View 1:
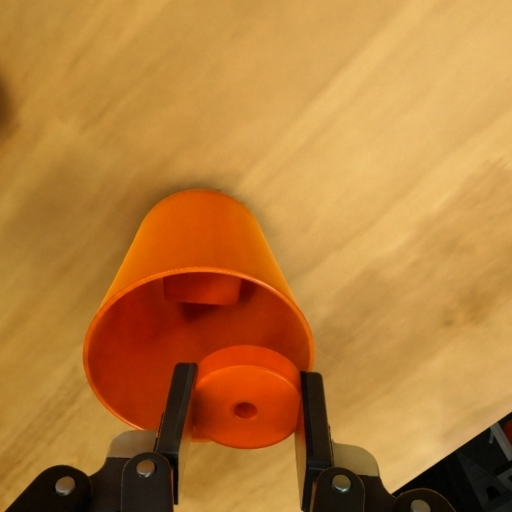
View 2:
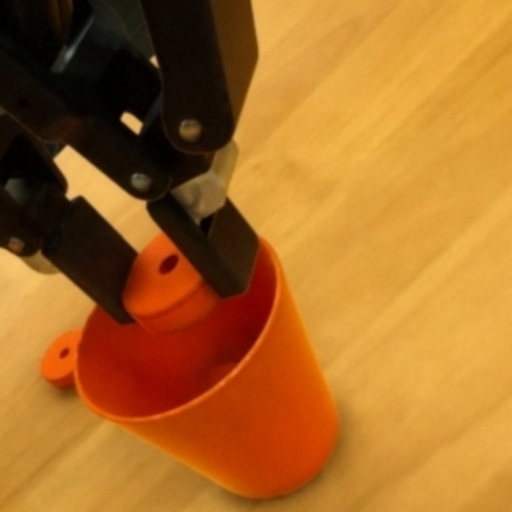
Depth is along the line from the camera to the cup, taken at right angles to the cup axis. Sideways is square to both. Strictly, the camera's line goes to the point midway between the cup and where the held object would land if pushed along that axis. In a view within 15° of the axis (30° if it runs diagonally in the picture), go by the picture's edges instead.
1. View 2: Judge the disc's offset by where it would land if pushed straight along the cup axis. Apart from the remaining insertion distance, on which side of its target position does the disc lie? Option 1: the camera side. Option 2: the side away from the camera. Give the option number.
1
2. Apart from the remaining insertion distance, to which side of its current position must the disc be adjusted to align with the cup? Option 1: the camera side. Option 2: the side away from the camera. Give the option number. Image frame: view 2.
2
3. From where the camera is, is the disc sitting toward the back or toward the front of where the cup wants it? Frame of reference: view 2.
front
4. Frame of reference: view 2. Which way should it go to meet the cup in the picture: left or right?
Left
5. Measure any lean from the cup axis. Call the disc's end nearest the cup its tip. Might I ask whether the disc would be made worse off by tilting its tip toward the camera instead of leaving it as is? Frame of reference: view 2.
Yes
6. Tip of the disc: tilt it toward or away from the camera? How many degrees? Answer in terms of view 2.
Away, 3°
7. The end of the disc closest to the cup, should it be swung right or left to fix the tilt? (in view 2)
It should be swung left.
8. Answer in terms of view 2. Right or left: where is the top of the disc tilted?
left
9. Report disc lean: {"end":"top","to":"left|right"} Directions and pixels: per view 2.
{"end":"top","to":"left"}
